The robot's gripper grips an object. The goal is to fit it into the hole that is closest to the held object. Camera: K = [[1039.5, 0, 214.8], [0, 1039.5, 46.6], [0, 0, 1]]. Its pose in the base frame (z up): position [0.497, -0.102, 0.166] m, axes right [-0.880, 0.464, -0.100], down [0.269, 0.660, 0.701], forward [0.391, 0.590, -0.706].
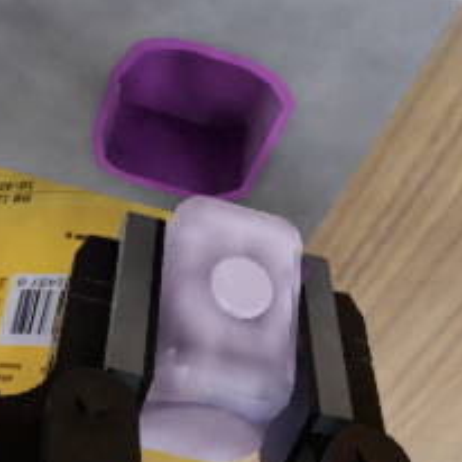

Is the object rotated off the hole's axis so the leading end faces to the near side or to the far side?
near side
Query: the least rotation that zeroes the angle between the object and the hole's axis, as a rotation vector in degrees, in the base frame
[3, -2, 0]
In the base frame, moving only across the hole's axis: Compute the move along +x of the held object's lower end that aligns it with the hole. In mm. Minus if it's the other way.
+6.3
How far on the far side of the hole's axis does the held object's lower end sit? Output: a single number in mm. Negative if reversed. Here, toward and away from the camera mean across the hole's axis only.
+1.9
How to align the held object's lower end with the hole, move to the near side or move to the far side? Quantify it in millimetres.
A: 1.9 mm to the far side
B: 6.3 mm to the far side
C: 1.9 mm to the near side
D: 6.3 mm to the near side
C
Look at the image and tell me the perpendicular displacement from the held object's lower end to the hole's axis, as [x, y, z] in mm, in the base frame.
[6.3, -6.3, 0.0]
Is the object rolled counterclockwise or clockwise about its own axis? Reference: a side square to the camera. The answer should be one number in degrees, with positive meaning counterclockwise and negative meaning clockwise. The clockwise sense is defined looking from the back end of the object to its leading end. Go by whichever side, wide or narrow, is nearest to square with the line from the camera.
-14.0
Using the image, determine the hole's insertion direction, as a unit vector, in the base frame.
[0.00, 0.00, -1.00]
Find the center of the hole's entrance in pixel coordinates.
(187, 125)
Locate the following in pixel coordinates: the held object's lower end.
(219, 243)
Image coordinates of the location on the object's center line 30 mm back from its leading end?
(201, 410)
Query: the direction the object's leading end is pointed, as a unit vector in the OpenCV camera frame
[0.10, -0.74, 0.66]
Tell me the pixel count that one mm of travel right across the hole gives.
5.2
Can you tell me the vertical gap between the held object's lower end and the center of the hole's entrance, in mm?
24.3 mm
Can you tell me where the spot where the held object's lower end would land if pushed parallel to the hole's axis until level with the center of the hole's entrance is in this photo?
(231, 138)
